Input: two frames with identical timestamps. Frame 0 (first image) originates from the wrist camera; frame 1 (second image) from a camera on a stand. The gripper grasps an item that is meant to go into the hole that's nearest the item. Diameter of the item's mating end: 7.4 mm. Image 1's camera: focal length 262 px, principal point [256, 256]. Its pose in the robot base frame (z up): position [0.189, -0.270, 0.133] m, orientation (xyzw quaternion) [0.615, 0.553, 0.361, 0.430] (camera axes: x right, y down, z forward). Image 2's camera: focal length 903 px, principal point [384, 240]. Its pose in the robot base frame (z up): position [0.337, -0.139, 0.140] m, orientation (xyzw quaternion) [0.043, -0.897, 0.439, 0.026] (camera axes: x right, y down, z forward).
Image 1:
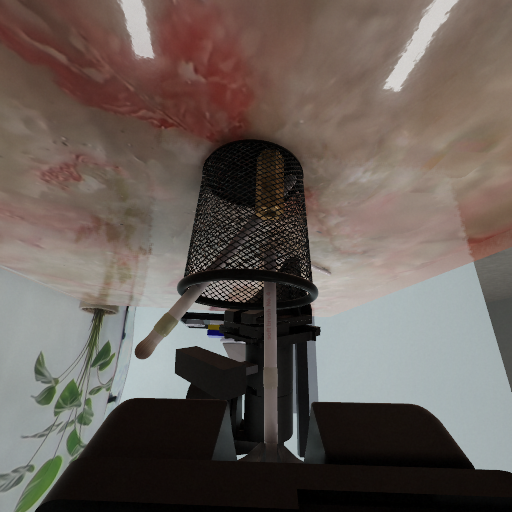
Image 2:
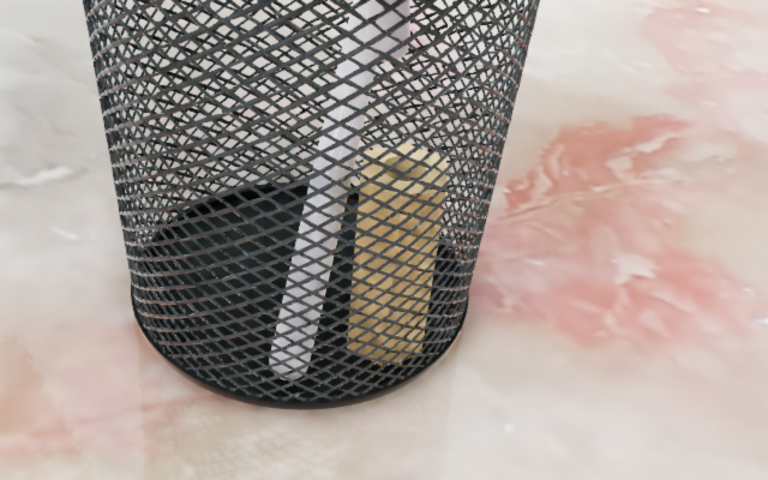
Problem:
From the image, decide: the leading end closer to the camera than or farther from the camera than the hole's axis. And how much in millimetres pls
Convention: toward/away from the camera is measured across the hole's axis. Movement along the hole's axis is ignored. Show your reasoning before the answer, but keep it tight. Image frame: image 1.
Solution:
Image 1: leading end at [269, 248], hole at [269, 213]
Image 2: leading end at [388, 59], hole at [404, 168]
Let g be the gap along the axis, d the offset away from image 1's camera, and s the offset to the right in image 1
s ≈ 0.4 mm
In image 1 it looks 21.5 mm out along the axis: 0.86 g + 0.51 d = 21.5
In image 2 it looks -5.0 mm across the axis (right is positive): -1.0 d - 0.06 s = -5.0
Solving: g = 22.0 mm, d = 5.0 mm
So: 5.0 mm farther
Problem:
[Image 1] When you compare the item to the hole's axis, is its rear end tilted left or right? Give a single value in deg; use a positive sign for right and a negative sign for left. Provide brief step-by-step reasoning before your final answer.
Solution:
Leading end at [269, 248]
50 mm back along its center line: [270, 332]
If it were straight, that would be at [268, 332]
The difference has a component of 1.8 px right
At about 1.8 px/mm, that's 1.8 / 1.8 = 1.0 mm
Its rear end leans asin(1.0 / 50) = 1° that way, so its leading end points left
So: +1
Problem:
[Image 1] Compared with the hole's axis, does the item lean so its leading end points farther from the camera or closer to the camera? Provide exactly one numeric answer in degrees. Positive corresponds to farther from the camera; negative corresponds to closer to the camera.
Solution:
-6
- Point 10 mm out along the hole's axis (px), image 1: [269, 227]
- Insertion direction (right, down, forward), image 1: [0.03, -0.93, 0.37]
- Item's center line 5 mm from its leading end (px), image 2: [388, 33]
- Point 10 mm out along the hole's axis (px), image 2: [410, 122]
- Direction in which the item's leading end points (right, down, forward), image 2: [0.01, 0.78, 0.62]
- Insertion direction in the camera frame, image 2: [-0.08, 0.79, 0.61]
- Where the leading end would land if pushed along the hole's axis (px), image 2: [378, 165]
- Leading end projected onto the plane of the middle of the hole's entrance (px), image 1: [270, 217]
